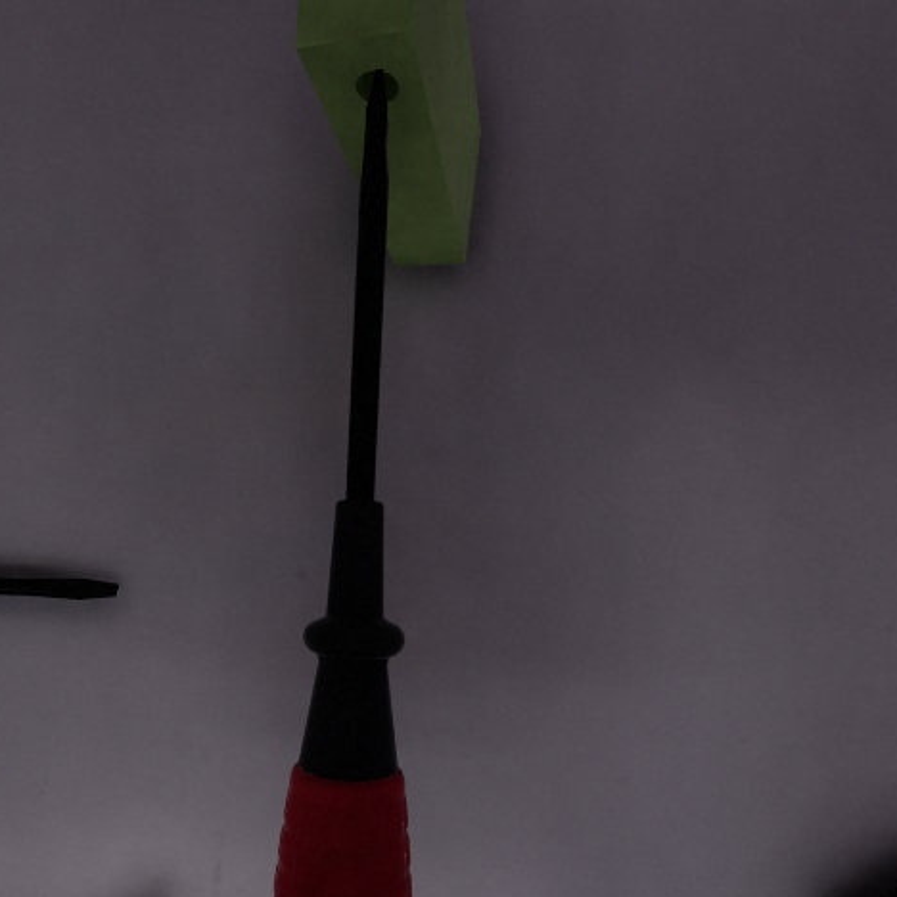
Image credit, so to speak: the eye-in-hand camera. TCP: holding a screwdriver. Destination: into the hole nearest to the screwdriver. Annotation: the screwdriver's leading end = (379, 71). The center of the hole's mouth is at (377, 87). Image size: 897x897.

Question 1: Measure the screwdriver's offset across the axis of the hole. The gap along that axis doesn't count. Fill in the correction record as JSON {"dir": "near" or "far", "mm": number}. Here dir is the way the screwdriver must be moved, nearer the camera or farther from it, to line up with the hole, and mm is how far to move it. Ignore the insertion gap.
{"dir": "far", "mm": 7}
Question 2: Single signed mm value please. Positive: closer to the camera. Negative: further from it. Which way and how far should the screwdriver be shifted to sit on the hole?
-7
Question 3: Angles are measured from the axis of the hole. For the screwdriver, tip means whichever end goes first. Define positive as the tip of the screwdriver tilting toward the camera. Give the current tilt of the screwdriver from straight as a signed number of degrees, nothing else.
-2
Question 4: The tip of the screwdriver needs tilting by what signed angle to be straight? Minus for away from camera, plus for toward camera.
+2°
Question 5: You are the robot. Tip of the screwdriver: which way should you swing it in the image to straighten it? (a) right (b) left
a
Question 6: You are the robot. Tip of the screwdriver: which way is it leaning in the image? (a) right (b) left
b
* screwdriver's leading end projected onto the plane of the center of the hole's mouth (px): (381, 54)
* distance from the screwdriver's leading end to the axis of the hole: 7 mm
